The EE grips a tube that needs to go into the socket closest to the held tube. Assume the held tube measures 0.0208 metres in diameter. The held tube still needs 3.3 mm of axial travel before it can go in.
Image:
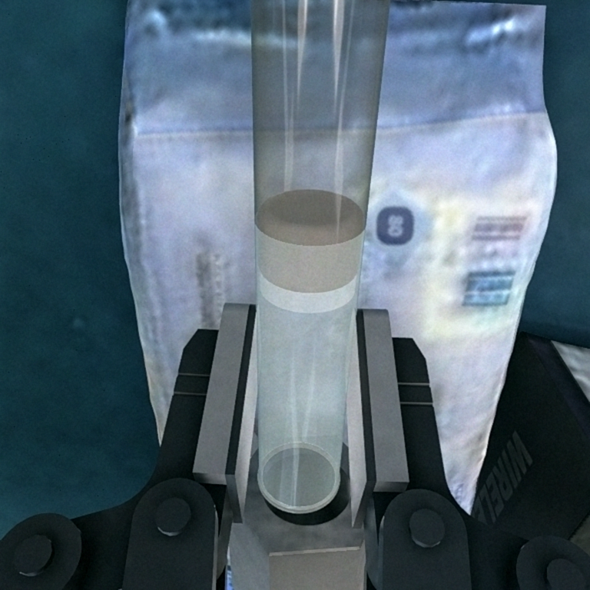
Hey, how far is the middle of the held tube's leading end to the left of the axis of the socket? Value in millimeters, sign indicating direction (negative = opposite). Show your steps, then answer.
Leading end at (298, 477), socket at (306, 487)
Gap along the axis ≈ 3.3 mm
Pushed straight in, it lands at (298, 486)
Its miss has a component of 8.0 px to the left
Scale that way ≈ 3.91 px/mm
Offset = 8.0 / 3.91 = 2.0 mm
Answer: 2.0

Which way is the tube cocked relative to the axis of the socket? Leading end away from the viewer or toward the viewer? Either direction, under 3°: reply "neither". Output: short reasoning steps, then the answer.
Leading end at (298, 477)
50 mm back along its center line: (305, 317)
If it were straight, that would be at (301, 308)
The difference has a component of 8.4 px toward the viewer
At about 2.57 px/mm, that's 8.4 / 2.57 = 3.3 mm
Its rear end leans asin(3.3 / 50) = 4° that way, so its leading end points away from the viewer
Answer: Away

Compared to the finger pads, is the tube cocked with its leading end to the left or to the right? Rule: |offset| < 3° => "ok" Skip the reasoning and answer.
ok

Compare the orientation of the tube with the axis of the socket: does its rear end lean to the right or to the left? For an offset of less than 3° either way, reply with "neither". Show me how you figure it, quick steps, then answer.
Leading end at (298, 477)
50 mm back along its center line: (305, 317)
If it were straight, that would be at (301, 308)
The difference has a component of 4.5 px to the right
At about 4.9 px/mm, that's 4.5 / 4.9 = 0.9 mm
Its rear end leans asin(0.9 / 50) = 1° that way, so its leading end points to the left
Answer: neither

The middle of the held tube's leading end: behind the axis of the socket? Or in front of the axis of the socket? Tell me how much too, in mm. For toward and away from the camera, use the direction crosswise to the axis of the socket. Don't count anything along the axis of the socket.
0.1 mm behind

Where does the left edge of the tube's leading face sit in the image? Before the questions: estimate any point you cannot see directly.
(257, 475)

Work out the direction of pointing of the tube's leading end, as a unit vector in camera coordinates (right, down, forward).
[-0.03, 0.83, 0.55]

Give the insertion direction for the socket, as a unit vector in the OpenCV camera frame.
[-0.01, 0.87, 0.50]
